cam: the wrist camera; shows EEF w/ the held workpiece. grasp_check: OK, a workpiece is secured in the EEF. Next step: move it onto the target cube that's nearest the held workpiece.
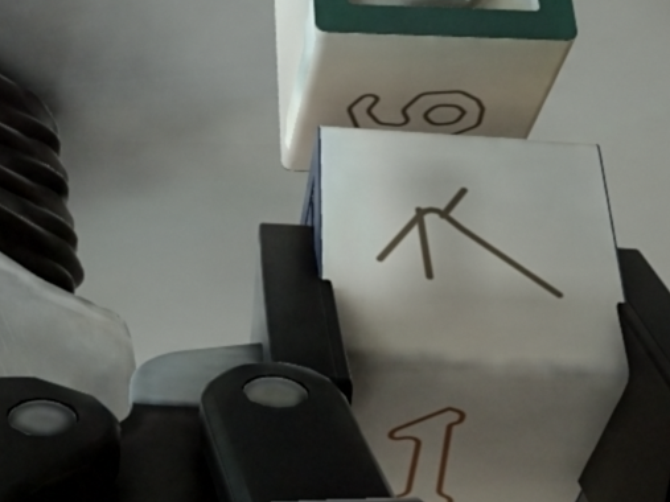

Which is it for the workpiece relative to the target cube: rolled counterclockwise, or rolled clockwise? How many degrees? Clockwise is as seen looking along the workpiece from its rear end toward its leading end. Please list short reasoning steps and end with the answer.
Across its leading end, its midline runs from (301, 209) to (565, 226)
Matched to the target cube, that would run from (302, 208) to (564, 227)
So it's rolled about 1° counterclockwise
So: 1 deg counterclockwise
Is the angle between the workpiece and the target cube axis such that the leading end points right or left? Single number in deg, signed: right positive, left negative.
0
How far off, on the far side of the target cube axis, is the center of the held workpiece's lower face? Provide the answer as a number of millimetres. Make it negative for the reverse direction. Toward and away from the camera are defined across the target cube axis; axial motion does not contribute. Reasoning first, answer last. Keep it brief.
Leading end at (433, 217), target cube at (421, 110)
Gap along the axis ≈ 13.6 mm
Pushed straight on, it lands at (423, 118)
Its miss has a component of 7.3 px farther from the camera
Scale that way ≈ 4.44 px/mm
Offset = 7.3 / 4.44 = 1.6 mm
So: 1.6
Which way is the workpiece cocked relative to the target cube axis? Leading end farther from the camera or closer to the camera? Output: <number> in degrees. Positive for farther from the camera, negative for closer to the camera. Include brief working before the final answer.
If it were straight, the workpiece would be seen about 62° from end-on
It's seen about 51° from end-on
Its rear end leans 62 - 51 = 11° closer to the camera, so its leading end points farther from the camera
So: 11
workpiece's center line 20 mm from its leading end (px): (448, 364)
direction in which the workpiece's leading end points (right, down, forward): [0.04, -0.74, 0.67]
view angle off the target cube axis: 58 deg
